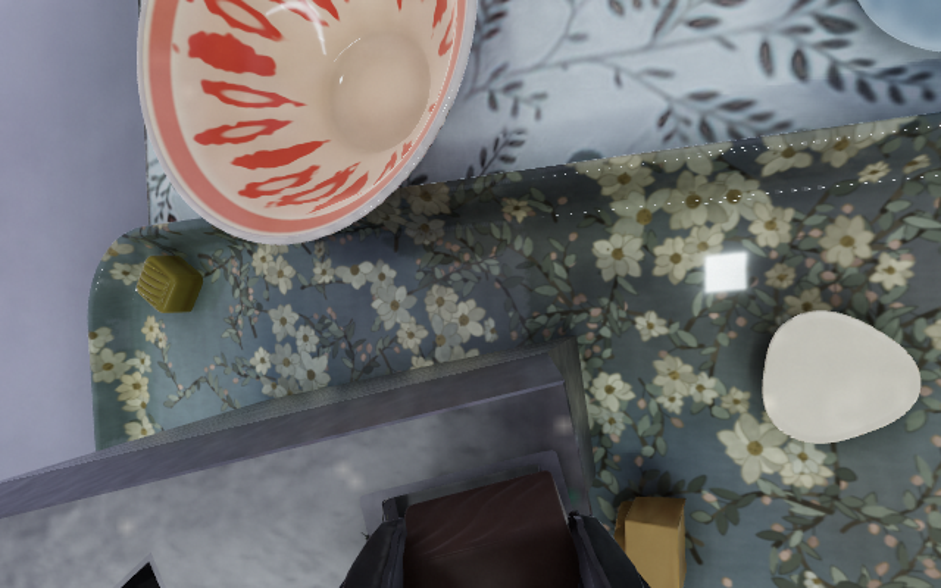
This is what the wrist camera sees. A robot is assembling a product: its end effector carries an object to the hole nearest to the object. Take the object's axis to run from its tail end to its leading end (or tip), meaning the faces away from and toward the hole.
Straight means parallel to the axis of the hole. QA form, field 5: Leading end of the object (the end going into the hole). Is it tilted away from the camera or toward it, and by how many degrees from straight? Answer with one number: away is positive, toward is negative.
3°
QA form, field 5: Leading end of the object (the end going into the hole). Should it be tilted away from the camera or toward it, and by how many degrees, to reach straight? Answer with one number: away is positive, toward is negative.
-3°
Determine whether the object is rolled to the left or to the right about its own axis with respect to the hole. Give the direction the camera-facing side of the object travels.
left
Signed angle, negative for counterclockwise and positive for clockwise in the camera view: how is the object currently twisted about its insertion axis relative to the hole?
-3°
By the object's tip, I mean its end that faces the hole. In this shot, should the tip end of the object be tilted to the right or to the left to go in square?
It should be tilted to the left.
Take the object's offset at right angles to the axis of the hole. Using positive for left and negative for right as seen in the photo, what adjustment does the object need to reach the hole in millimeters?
+4 mm
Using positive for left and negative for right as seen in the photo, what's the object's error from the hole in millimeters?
-4 mm
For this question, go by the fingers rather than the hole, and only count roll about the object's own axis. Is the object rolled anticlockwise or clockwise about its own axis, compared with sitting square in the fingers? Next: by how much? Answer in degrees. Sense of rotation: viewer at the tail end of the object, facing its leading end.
14° anticlockwise
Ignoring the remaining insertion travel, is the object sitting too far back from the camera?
No.
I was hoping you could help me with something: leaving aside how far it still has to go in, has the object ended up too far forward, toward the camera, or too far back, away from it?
forward
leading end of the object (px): [486, 514]
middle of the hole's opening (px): [469, 518]
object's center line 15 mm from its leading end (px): [488, 560]
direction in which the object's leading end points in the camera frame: [0.02, -0.14, 0.99]
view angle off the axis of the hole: 36°
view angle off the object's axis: 32°
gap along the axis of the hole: 3 mm
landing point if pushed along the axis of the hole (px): [485, 505]
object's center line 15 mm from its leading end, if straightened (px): [492, 563]
